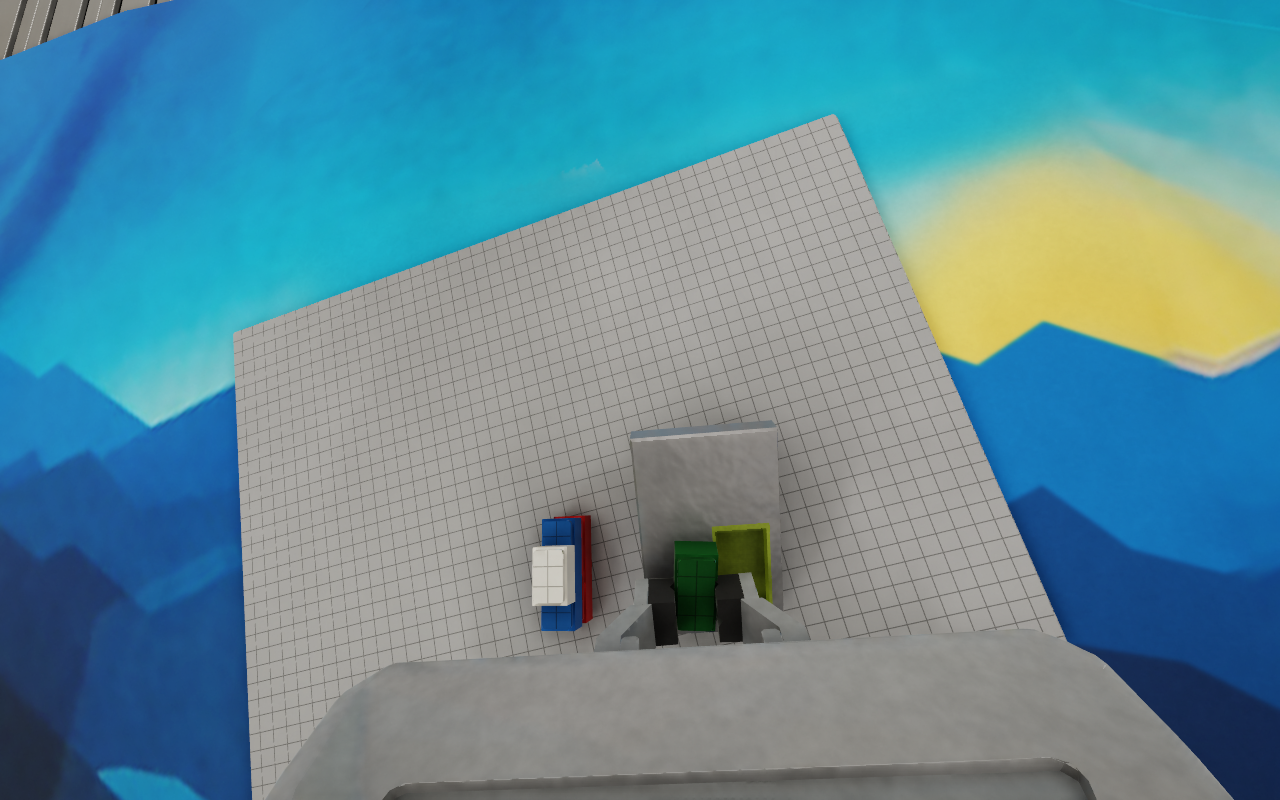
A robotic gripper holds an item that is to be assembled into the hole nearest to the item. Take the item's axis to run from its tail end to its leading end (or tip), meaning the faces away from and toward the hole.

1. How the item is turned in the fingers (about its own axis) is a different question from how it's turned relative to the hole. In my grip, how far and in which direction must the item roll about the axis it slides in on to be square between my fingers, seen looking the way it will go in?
6° counterclockwise
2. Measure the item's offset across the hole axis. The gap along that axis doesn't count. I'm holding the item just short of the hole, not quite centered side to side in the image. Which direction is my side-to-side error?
Leftward.
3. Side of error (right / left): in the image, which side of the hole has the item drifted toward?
Left
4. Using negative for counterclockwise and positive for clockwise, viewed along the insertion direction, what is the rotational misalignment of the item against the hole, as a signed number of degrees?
+6°
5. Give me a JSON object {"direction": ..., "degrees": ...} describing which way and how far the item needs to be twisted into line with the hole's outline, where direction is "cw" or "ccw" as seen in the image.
{"direction": "ccw", "degrees": 6}
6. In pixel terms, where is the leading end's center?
x=693, y=578
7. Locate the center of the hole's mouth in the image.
x=742, y=571
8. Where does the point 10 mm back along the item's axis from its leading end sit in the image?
x=695, y=593
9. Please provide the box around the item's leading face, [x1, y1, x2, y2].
[672, 540, 715, 615]
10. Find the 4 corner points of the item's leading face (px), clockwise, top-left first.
x=674, y=540, x=715, y=541, x=712, y=615, x=672, y=613
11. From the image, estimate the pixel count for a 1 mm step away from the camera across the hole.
2.3
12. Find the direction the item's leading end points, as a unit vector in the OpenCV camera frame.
[0.04, -0.22, 0.97]
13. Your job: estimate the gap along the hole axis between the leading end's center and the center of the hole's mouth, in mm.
1 mm
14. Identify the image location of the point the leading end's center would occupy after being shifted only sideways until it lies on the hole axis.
x=743, y=573
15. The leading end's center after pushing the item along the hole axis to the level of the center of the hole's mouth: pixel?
x=693, y=576
